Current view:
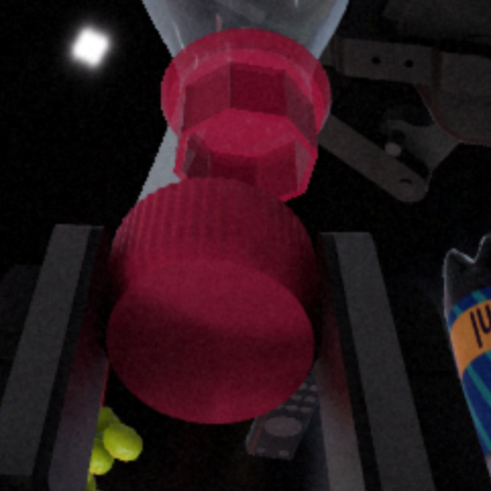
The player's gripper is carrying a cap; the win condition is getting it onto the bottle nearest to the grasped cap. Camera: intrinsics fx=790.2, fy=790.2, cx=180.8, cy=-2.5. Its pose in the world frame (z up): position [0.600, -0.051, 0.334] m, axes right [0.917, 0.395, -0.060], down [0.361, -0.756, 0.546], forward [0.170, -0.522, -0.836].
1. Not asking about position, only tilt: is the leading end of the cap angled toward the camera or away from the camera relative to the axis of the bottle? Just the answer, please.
Away

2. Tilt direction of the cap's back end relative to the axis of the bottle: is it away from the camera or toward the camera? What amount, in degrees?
Toward, 13°

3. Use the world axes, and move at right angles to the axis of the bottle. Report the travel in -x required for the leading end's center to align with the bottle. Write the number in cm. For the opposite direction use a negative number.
-0.5

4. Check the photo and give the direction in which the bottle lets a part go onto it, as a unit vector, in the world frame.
[0.00, 0.00, -1.00]

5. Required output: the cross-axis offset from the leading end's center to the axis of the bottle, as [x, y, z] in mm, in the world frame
[4.6, 2.2, 0.0]

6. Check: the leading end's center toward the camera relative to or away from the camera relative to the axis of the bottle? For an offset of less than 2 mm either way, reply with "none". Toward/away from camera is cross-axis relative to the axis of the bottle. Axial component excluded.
none

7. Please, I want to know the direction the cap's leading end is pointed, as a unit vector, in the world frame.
[0.09, -0.20, -0.97]
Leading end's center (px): (212, 264)
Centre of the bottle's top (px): (245, 163)
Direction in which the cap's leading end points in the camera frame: [0.06, -0.34, 0.94]
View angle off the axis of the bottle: 45°

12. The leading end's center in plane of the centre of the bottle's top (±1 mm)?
No
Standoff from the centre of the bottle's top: 2.1 cm
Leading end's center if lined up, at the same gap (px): (246, 264)
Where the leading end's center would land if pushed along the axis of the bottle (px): (215, 162)
